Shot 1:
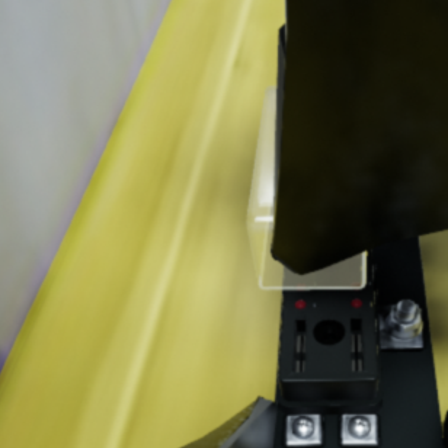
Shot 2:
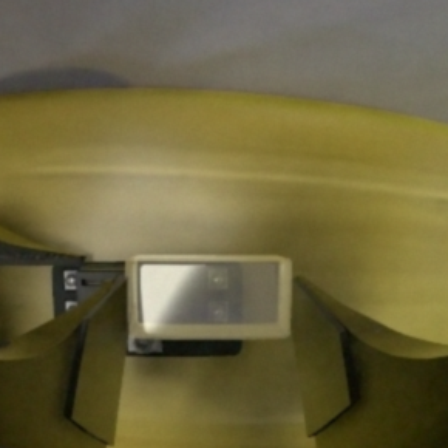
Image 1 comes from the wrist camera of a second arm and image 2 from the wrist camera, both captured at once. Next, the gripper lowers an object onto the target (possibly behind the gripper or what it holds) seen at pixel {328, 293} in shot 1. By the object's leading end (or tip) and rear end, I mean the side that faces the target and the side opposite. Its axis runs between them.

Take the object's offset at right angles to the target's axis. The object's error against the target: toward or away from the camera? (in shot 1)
Away
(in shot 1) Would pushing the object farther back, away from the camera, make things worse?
Yes
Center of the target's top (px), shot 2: [137, 300]
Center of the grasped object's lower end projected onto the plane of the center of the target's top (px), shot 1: [315, 219]
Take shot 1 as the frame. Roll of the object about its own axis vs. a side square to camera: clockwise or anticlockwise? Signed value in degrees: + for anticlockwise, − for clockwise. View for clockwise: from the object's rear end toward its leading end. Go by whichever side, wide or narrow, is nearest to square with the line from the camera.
-5
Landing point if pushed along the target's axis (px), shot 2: [207, 290]
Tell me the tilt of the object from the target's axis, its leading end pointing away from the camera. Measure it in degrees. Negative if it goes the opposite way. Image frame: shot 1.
0
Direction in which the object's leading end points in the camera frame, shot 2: [0.01, -0.02, 1.00]
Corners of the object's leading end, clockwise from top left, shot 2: [134, 255], [281, 255], [279, 325], [135, 325]
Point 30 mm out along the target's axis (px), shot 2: [124, 312]
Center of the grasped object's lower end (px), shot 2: [208, 291]
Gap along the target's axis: 3.1 mm
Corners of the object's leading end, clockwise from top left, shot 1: [274, 150], [362, 147], [365, 289], [257, 290]
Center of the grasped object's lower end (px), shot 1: [315, 212]
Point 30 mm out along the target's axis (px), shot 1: [324, 216]
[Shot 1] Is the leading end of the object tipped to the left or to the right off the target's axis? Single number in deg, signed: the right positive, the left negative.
0
